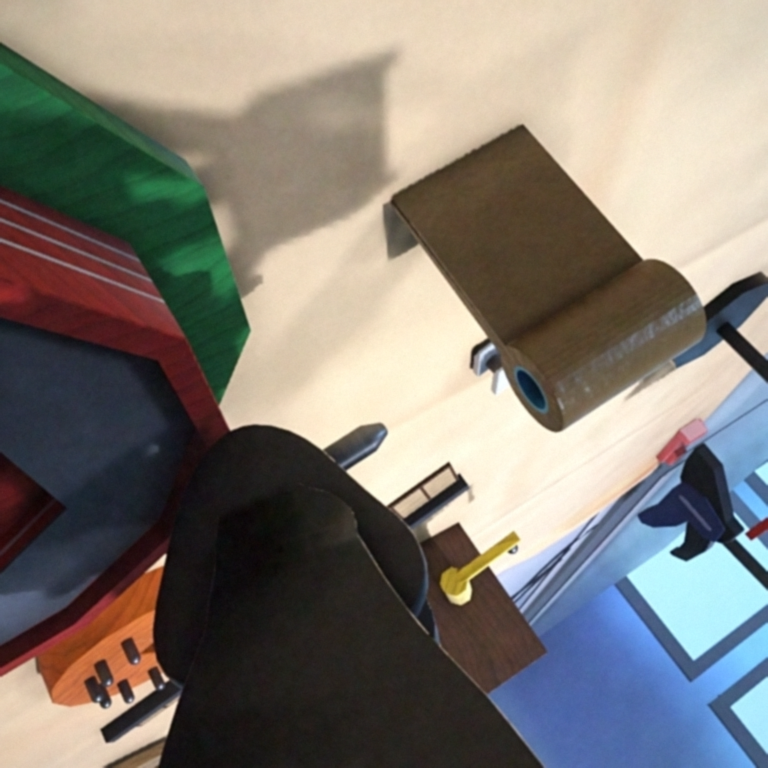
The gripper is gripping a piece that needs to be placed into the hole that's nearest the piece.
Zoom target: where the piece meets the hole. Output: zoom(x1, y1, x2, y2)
zoom(270, 250, 580, 560)
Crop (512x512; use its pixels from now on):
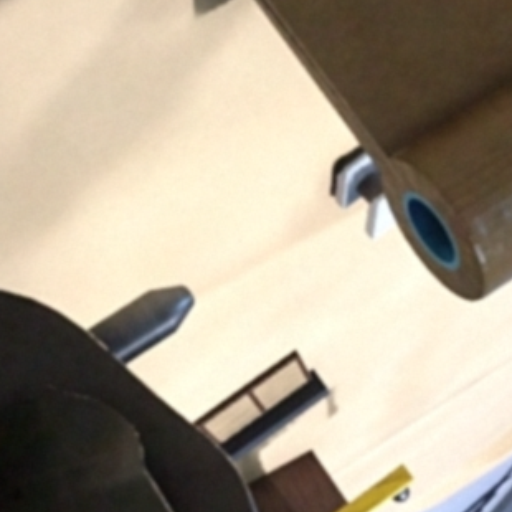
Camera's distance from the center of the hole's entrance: 16.3 cm
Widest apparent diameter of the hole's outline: 77 px
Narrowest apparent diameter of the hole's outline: 26 px
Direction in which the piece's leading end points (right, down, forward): [0.83, -0.52, 0.21]
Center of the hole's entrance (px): (430, 230)
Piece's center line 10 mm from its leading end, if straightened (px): (118, 337)
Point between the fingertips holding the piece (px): (14, 368)
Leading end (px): (190, 293)
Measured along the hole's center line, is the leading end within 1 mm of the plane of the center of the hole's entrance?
No
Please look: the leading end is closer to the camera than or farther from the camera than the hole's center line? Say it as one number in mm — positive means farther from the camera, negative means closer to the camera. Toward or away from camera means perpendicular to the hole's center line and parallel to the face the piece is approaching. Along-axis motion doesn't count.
-6
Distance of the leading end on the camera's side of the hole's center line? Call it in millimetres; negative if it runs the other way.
6
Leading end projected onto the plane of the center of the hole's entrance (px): (404, 160)
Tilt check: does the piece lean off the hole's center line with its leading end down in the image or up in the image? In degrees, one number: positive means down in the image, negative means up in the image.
-1
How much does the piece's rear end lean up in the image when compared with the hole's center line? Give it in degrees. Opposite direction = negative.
-1
